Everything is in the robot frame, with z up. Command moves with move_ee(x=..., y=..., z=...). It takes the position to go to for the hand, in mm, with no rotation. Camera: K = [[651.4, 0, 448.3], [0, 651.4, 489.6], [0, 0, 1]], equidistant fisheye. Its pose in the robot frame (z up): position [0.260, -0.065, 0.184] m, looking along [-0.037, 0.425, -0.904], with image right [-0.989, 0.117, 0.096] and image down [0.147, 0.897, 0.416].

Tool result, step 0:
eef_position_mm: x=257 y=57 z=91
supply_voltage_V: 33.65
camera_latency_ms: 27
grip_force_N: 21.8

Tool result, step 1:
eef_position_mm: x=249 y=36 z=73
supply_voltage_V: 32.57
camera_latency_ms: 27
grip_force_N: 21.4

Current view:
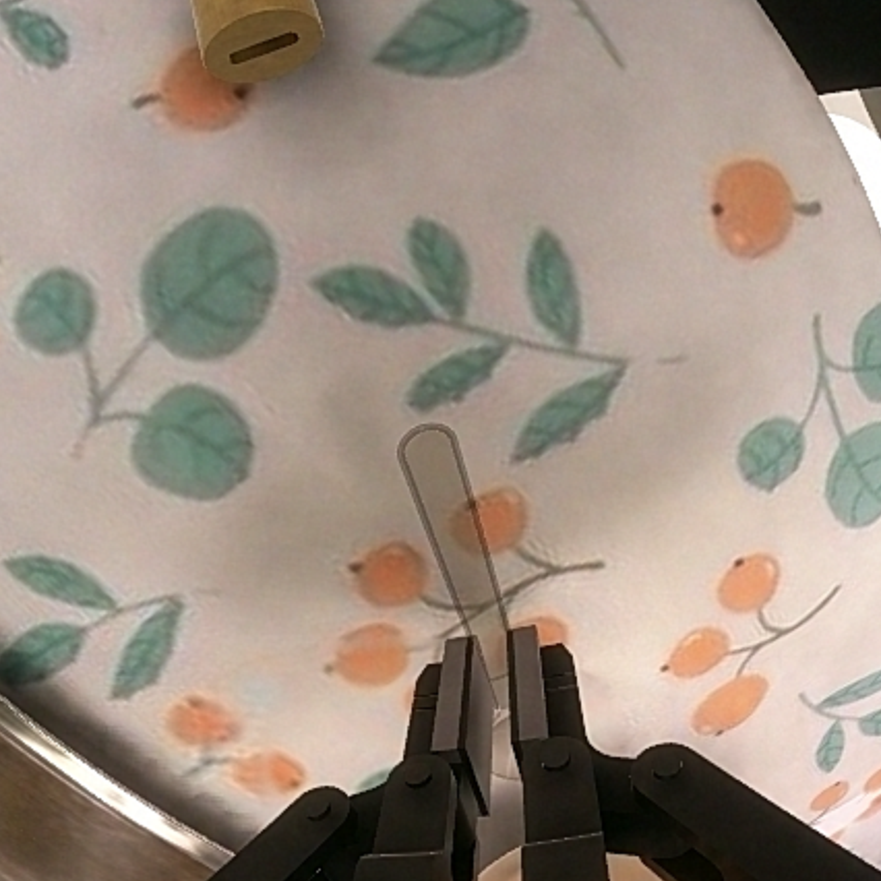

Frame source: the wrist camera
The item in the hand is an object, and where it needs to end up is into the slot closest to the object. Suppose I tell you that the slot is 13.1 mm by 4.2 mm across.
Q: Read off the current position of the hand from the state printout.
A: x=249 y=36 z=73
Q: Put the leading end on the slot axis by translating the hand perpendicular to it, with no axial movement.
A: move_ee(x=257, y=34, z=80)
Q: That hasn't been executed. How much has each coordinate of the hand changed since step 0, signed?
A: x=-8 y=-21 z=-18
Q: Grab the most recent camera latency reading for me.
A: 27 ms
